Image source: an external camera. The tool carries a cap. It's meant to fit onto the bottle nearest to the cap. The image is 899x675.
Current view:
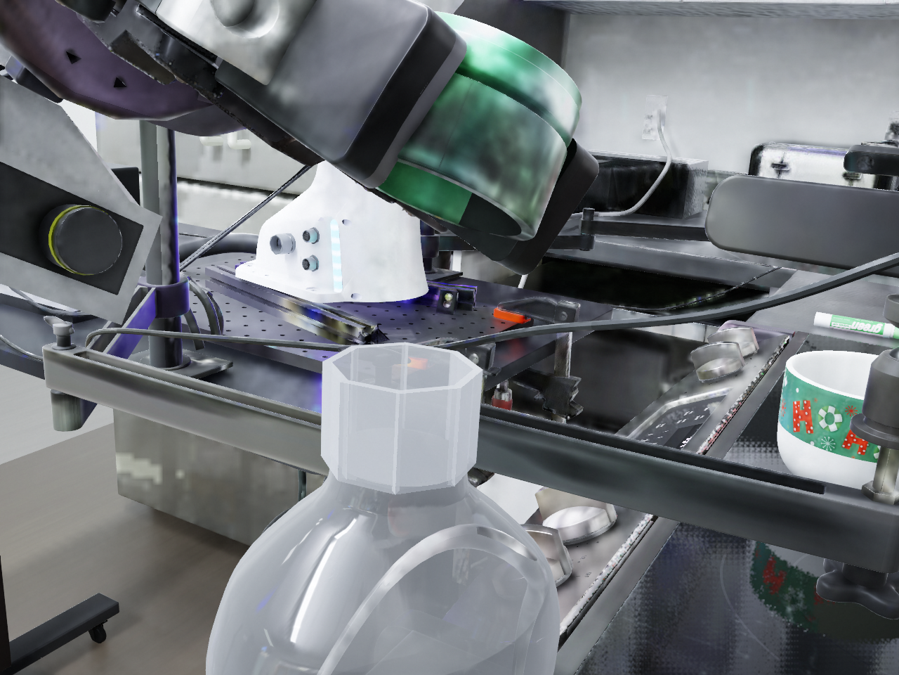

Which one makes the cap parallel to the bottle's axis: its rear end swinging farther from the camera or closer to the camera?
closer
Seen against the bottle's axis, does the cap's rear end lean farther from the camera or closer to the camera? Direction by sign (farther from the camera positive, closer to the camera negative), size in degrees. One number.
19
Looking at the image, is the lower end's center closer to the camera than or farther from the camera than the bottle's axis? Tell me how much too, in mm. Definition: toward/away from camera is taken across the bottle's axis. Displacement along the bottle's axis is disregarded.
closer, 8.0 mm
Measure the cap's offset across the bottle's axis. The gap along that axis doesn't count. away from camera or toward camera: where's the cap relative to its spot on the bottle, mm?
toward camera, 8.0 mm
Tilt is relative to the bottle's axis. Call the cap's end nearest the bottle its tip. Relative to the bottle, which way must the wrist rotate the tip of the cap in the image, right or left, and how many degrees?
Right, 20 degrees
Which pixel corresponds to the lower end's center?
[433, 197]
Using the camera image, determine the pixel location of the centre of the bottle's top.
[402, 365]
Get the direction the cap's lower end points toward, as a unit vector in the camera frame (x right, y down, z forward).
[-0.38, 0.93, -0.05]
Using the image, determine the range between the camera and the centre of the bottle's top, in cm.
13.8 cm
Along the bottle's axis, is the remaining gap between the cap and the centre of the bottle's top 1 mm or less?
no
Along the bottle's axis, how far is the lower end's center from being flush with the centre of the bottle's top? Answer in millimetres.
27.8 mm
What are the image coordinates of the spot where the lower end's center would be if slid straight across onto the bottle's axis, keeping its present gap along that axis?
[409, 188]
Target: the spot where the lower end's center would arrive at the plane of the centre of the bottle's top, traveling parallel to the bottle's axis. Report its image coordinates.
[424, 383]
